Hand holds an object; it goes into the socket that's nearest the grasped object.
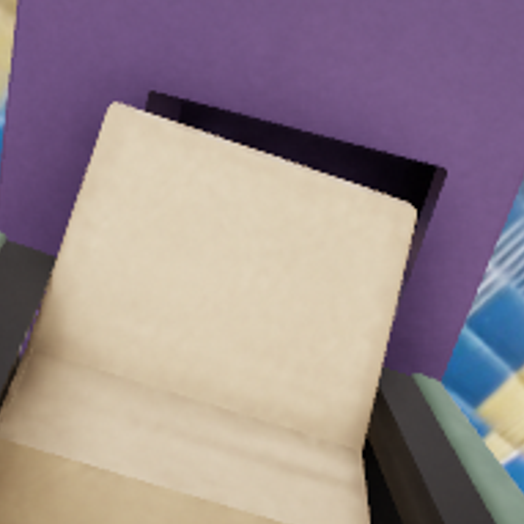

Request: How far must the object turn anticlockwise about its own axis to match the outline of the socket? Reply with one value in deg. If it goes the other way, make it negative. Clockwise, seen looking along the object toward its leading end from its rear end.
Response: 7
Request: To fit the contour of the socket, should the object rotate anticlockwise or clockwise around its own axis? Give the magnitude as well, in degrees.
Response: Anticlockwise, 7°
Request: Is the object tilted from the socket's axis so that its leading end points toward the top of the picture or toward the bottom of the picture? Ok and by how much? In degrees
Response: Up, 1°
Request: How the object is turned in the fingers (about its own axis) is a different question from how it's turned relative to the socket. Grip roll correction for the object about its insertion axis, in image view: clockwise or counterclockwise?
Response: clockwise
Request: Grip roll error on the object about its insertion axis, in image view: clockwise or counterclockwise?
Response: counterclockwise
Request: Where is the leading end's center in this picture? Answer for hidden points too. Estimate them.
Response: [211, 292]
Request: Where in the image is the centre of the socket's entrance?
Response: [255, 267]
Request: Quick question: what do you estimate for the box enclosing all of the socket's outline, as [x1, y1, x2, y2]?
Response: [102, 89, 448, 431]
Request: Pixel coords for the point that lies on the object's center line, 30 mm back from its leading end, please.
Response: [214, 385]
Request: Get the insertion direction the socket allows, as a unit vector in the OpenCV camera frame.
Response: [0.30, -0.34, 0.89]
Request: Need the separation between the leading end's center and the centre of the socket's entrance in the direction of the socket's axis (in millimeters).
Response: 15.5 mm
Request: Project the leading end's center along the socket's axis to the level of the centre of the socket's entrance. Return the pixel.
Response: [233, 262]
